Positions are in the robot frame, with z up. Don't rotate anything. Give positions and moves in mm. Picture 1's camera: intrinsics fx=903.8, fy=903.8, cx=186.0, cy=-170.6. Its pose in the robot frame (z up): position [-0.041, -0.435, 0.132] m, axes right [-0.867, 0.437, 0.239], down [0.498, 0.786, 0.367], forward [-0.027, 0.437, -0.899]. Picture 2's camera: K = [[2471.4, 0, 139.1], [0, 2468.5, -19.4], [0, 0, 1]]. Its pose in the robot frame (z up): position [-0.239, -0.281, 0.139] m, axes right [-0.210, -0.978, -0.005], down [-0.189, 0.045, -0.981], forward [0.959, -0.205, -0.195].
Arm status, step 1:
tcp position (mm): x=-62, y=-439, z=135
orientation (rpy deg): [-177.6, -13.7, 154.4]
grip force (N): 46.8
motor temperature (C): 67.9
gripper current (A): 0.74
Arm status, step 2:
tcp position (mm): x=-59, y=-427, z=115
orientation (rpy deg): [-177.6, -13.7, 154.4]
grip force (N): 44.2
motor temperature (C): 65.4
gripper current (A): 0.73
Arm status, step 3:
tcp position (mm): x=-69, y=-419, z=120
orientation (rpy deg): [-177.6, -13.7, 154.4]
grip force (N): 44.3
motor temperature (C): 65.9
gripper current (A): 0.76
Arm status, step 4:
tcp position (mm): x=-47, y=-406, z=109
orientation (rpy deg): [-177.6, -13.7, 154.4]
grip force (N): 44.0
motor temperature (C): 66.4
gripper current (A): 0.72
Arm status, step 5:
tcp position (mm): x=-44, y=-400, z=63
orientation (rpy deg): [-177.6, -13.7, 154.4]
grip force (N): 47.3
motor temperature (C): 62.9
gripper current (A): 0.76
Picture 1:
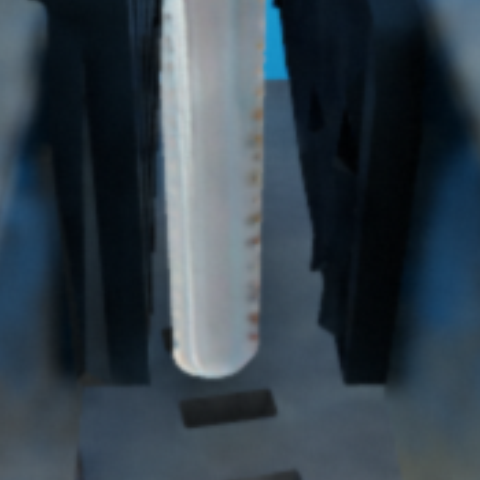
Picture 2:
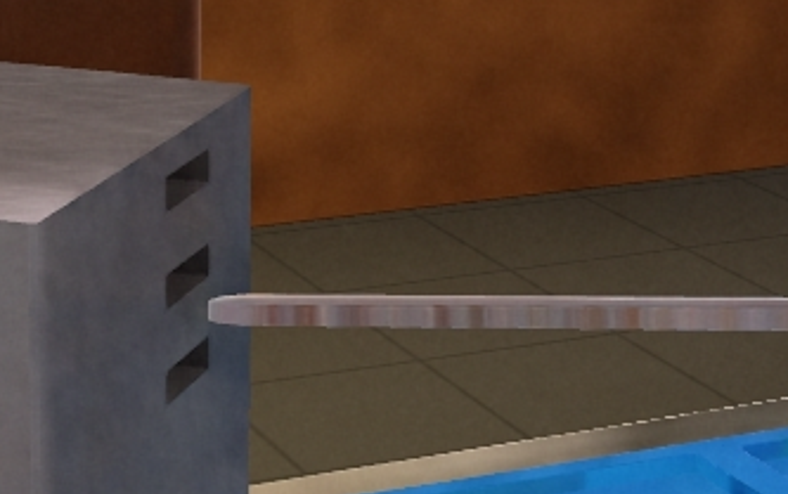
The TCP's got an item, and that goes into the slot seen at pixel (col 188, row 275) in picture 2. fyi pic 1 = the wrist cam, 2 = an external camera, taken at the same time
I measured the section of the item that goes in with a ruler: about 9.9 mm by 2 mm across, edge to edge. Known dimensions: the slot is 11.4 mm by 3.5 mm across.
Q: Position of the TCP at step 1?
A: x=-62, y=-439, z=135
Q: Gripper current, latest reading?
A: 0.76 A
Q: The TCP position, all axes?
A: x=-44, y=-400, z=63
